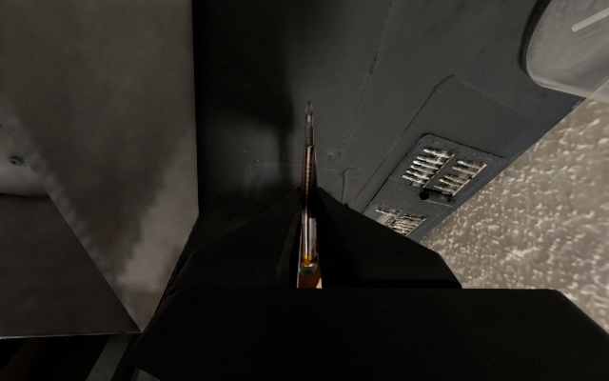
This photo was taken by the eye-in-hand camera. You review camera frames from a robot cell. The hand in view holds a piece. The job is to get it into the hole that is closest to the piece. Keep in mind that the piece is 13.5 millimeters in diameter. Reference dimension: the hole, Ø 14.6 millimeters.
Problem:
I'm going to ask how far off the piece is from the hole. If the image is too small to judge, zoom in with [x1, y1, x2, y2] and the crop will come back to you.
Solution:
[270, 200, 370, 300]
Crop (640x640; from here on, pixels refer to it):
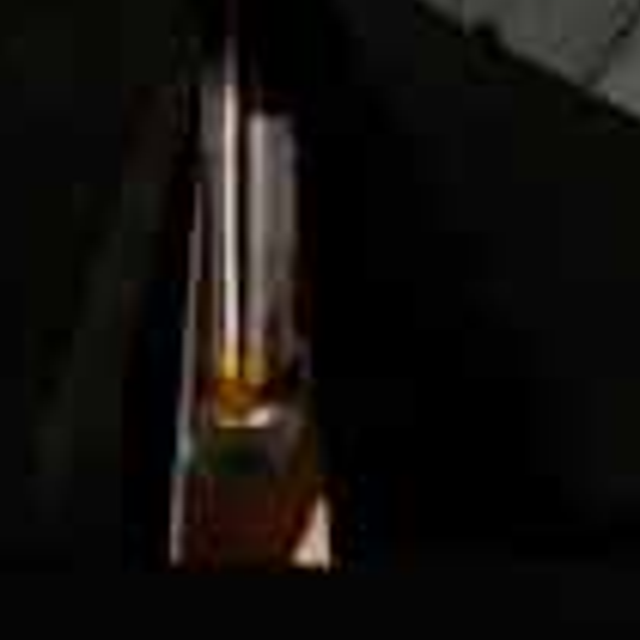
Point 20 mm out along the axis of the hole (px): (232, 322)
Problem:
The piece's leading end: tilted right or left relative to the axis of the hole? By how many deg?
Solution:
Left, 1 degree
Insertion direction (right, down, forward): [0.03, 0.77, 0.64]
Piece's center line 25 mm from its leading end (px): (248, 233)
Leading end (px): (248, 381)
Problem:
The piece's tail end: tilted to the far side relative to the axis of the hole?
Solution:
Yes
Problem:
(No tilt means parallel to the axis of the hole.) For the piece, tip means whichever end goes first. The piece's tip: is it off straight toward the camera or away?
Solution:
Toward, by 6°.
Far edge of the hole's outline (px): (234, 359)
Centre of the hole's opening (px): (235, 416)
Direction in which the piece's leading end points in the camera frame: [0.01, 0.83, 0.55]
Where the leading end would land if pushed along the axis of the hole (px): (248, 402)
